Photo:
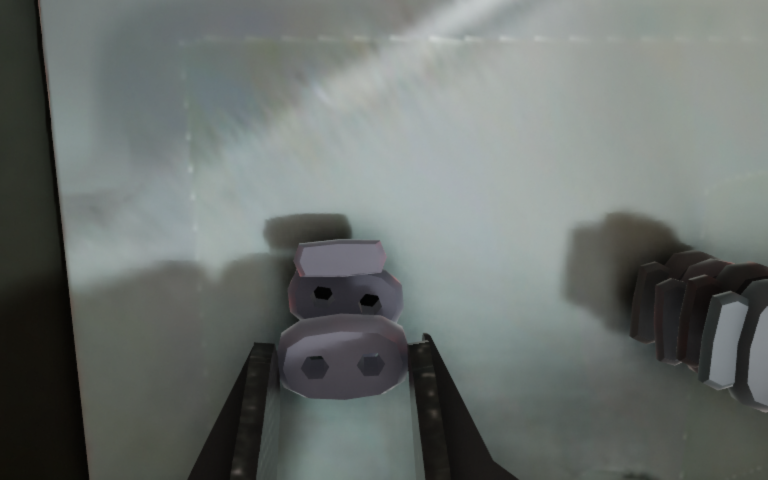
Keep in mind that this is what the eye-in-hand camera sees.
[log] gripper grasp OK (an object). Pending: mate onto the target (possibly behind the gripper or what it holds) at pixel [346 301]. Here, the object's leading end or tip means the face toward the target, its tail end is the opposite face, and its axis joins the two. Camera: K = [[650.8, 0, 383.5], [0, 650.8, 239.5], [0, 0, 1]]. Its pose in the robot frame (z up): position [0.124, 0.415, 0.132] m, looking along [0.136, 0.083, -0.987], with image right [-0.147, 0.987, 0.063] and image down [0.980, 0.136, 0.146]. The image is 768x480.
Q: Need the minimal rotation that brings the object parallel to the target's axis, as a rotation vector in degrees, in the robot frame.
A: [0, -7, 0]

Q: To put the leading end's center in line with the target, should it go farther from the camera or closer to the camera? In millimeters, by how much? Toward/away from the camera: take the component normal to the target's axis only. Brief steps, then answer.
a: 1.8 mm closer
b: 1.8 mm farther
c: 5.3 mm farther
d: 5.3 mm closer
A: Leading end at [343, 347], target at [346, 301]
Gap along the axis ≈ 10.9 mm
Pushed straight on, it lands at [343, 329]
Its miss has a component of 27.6 px farther from the camera
Scale that way ≈ 5.19 px/mm
Offset = 27.6 / 5.19 = 5.3 mm
Answer: d

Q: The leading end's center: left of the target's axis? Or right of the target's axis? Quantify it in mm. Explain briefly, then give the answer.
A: Leading end at [343, 347], target at [346, 301]
Gap along the axis ≈ 10.9 mm
Pushed straight on, it lands at [343, 329]
Its miss has a component of 3.2 px left
Scale that way ≈ 5.35 px/mm
Offset = 3.2 / 5.35 = 0.6 mm
Answer: Left, 0.6 mm

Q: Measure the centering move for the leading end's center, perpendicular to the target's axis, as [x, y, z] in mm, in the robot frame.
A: [-5.3, -0.2, 0.0]

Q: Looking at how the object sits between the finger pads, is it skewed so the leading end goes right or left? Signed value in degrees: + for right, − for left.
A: 0

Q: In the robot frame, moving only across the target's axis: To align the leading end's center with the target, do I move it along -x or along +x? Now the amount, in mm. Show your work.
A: Move right ≈ 0.6 mm, along [-0.15, 0.99, 0.00]
Move farther from the camera ≈ -5.3 mm, along [0.99, 0.15, 0.00]
x: 0.6 × -0.15 + -5.3 × 0.99 = -5.3 mm
Answer: -x, 5.3 mm

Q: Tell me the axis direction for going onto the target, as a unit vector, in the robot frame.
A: [0.00, 0.00, -1.00]

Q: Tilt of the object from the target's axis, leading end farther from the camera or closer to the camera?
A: Closer
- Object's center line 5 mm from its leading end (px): [343, 360]
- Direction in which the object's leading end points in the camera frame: [-0.04, -0.26, 0.96]
